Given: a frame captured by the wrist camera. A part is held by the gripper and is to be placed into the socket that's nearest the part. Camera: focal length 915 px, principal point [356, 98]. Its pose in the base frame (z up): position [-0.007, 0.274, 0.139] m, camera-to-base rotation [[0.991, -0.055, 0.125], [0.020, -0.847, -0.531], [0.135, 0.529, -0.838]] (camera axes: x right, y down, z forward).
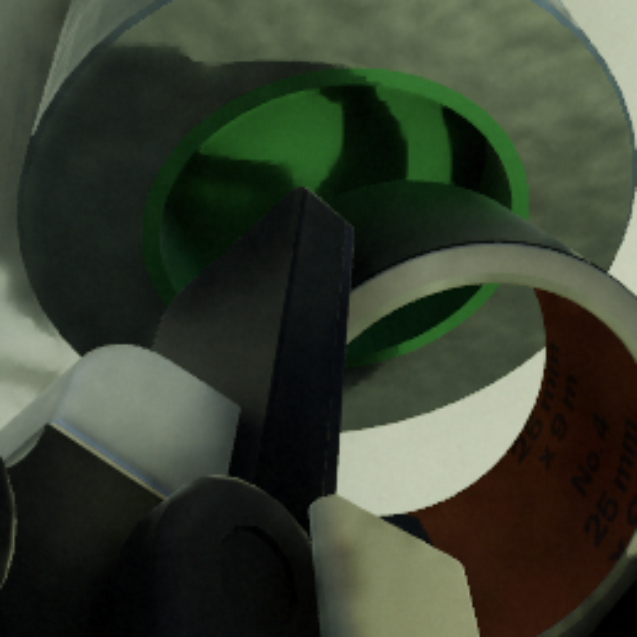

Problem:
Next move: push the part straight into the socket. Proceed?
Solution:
Not yet. Tilt the part's rear end 10.0° to the left and 22.5° away from the viewer, pivoting on its leading end. Shift the part 4 mm to the left. Then push it straight in.
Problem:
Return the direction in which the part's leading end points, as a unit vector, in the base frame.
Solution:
[-0.11, -0.40, -0.91]
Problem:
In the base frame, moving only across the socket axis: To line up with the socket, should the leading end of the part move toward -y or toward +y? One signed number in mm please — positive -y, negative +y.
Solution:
+1
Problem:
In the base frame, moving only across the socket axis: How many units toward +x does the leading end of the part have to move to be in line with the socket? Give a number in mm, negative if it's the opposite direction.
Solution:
-4
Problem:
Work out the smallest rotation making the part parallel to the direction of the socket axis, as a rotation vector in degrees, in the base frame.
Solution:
[24, -6, 0]
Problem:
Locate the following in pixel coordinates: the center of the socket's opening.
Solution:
[340, 235]
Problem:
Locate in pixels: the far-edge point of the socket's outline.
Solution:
[365, 354]
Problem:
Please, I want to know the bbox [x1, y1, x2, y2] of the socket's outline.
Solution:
[160, 84, 512, 359]
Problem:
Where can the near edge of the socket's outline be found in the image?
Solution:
[308, 88]
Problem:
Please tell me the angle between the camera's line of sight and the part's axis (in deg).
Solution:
29.1°
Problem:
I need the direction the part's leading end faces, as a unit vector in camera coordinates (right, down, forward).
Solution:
[-0.24, -0.14, 0.96]
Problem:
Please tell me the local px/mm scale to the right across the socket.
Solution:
6.9
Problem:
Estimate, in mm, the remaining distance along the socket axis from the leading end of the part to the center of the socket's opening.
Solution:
26 mm
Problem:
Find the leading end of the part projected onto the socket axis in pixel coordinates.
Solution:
[365, 375]
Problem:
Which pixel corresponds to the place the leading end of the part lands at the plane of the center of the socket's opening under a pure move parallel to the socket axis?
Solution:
[368, 228]
